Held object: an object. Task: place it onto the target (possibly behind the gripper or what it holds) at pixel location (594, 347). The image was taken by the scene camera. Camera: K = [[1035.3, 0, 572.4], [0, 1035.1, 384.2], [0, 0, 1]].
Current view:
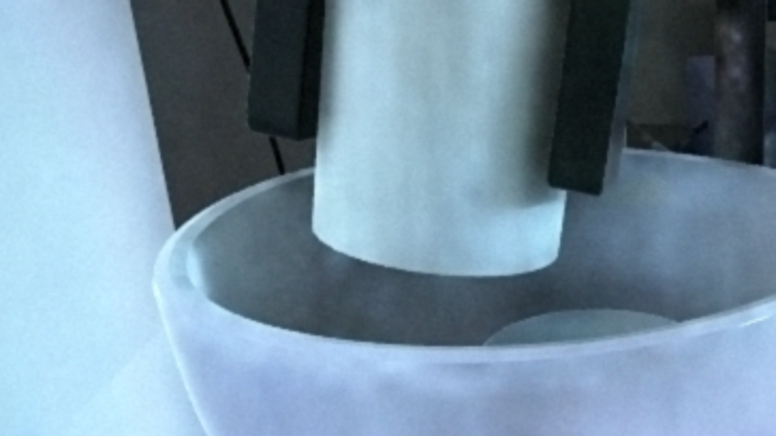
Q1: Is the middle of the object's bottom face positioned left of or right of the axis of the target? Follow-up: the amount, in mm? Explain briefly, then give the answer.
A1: Leading end at (437, 238), target at (594, 347)
Gap along the axis ≈ 16.6 mm
Pushed straight on, it lands at (446, 345)
Its miss has a component of 147.9 px left
Scale that way ≈ 6.75 px/mm
Offset = 147.9 / 6.75 = 21.9 mm
So: left, 21.9 mm
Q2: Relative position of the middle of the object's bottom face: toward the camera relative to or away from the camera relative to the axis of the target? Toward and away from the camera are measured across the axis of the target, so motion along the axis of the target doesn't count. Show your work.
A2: Leading end at (437, 238), target at (594, 347)
Gap along the axis ≈ 16.6 mm
Pushed straight on, it lands at (446, 345)
Its miss has a component of 9.0 px away from the camera
Scale that way ≈ 2.64 px/mm
Offset = 9.0 / 2.64 = 3.4 mm
So: away
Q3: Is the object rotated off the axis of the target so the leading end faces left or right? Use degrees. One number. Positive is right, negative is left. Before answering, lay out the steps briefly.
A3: Leading end at (437, 238)
30 mm back along its center line: (458, 17)
If it were straight, that would be at (419, 15)
The difference has a component of 38.7 px right
At about 7.69 px/mm, that's 38.7 / 7.69 = 5.0 mm
Its tail end leans asin(5.0 / 30) = 10° that way, so its leading end points left
So: -10
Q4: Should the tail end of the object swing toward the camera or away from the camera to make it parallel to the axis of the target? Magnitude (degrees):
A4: toward, 2 deg
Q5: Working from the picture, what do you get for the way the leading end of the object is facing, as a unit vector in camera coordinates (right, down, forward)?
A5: [-0.14, 0.91, 0.39]
